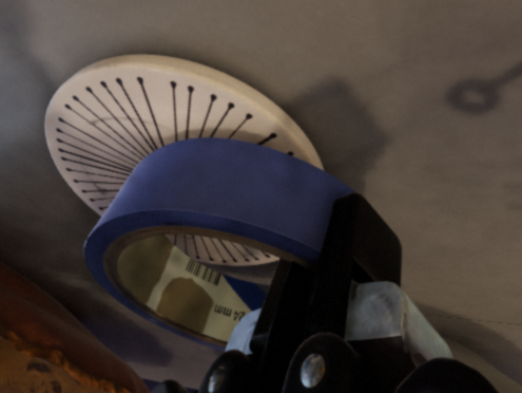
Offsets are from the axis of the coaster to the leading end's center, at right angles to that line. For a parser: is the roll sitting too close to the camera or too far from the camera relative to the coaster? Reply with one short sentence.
It is too far from the camera.
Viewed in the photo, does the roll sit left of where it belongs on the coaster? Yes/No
No
